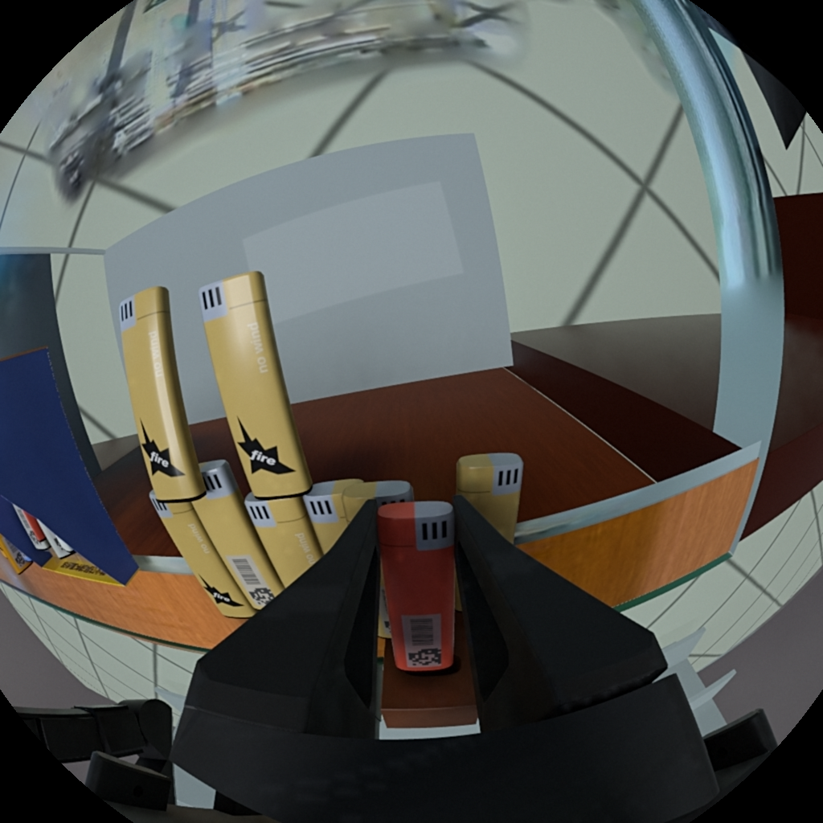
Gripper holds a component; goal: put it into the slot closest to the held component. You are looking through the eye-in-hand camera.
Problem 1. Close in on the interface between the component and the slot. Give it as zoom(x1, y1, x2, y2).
zoom(290, 490, 520, 720)
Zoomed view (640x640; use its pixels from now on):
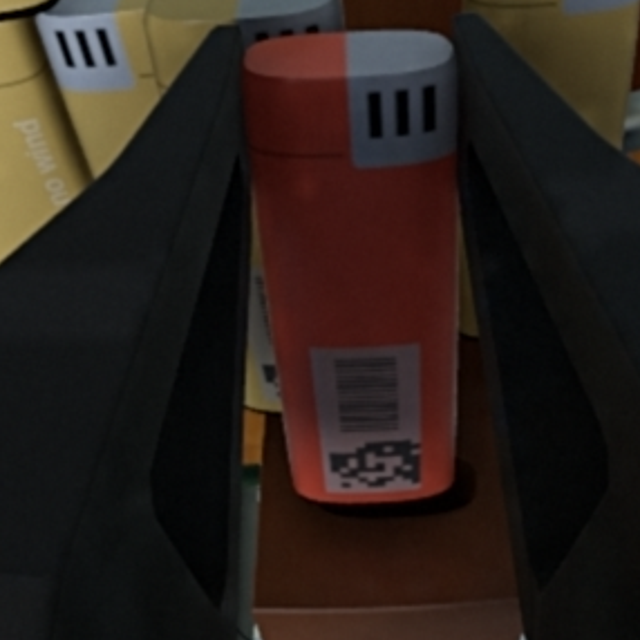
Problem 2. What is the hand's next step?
Swing the component's rear end 6 degrees to the near side, pivoting on its leading end. Move the component 3 mm right. Then push it straight in.
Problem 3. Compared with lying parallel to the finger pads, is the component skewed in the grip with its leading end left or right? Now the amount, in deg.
1 degree right
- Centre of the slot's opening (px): (395, 486)
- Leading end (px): (373, 480)
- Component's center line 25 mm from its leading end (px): (367, 383)
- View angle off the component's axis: 36 degrees
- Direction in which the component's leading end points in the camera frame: [0.06, 0.98, 0.21]
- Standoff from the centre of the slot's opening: 3 mm
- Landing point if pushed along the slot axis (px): (374, 488)
